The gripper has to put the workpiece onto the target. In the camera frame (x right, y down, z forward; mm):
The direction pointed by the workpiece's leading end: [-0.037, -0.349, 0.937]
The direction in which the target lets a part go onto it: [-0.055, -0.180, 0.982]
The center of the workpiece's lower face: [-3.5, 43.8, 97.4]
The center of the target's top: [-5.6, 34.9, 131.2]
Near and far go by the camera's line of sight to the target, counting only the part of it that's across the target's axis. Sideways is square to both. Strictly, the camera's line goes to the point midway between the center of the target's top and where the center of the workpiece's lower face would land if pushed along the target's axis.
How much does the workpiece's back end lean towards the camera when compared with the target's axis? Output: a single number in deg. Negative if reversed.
-10
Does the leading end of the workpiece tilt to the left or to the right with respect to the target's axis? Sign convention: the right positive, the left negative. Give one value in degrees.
1
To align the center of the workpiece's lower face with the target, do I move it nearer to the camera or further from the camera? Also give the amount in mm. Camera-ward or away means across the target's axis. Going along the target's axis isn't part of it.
Nearer, 2.7 mm
